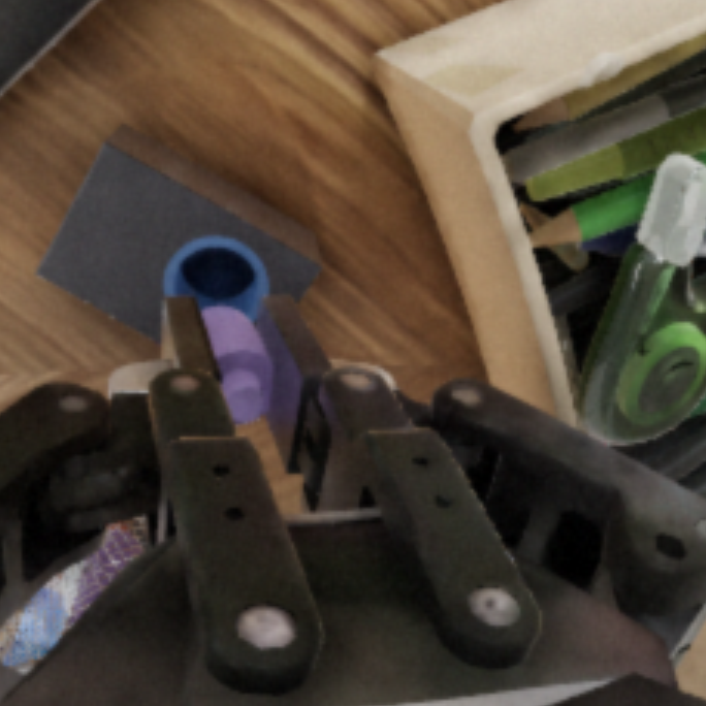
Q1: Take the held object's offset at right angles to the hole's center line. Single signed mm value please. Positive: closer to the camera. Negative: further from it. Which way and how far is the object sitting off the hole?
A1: -2.3
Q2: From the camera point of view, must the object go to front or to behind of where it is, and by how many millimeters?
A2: To front, 2.3 mm
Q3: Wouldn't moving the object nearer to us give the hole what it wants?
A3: Yes
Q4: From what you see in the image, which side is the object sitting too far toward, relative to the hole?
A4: The right
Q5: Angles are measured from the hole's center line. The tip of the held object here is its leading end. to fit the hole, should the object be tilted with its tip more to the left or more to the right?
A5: right
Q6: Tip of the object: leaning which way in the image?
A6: Left
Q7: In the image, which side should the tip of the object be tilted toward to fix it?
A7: Right
